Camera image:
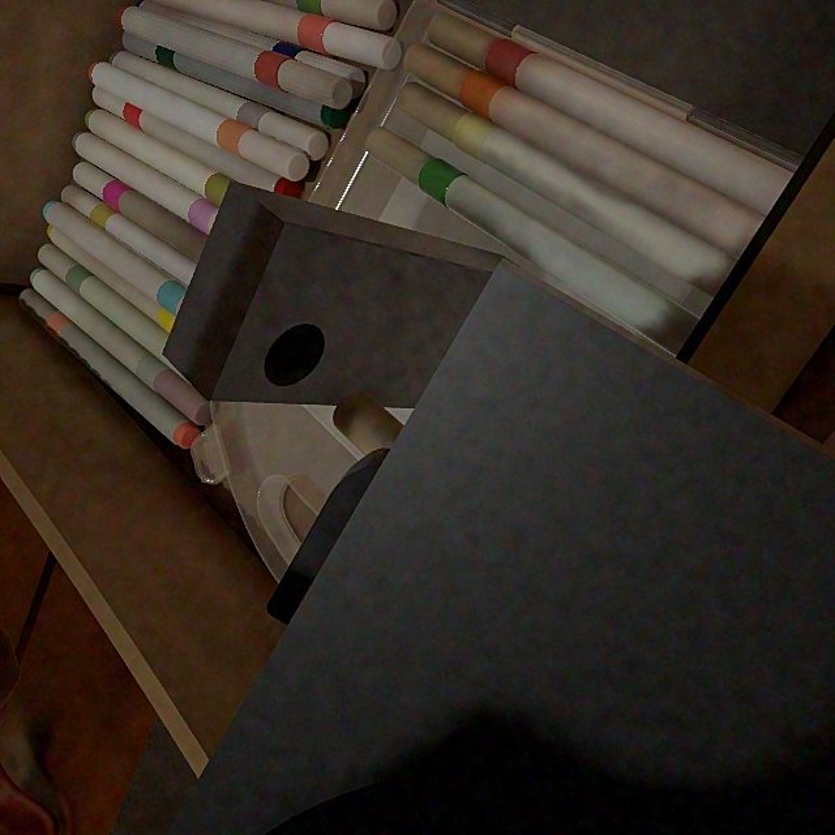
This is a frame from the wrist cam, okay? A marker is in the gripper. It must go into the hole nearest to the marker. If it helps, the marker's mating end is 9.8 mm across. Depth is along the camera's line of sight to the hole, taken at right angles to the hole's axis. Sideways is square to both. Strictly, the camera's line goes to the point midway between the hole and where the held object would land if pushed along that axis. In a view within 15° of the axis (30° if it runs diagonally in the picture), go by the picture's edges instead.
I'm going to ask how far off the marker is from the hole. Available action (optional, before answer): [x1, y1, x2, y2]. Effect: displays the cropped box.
[190, 280, 370, 460]
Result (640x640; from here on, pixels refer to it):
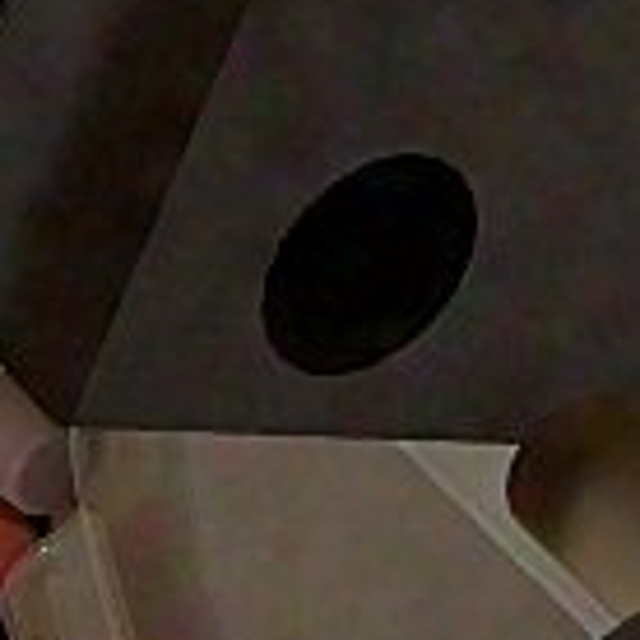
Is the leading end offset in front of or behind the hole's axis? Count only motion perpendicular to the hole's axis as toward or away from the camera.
behind
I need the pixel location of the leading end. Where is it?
(566, 456)
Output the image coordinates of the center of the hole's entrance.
(371, 266)
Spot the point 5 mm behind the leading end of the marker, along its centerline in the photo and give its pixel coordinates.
(616, 502)
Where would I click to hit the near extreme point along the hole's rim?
(306, 207)
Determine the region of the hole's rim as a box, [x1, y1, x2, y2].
[262, 153, 476, 376]
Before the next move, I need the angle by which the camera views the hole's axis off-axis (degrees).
49
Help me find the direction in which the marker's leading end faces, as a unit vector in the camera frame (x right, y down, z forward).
[-0.63, -0.54, 0.56]
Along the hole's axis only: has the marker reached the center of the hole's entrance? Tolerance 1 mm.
no
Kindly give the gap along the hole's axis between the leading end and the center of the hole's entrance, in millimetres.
12.5
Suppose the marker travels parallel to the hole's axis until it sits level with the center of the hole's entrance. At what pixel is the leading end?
(442, 344)
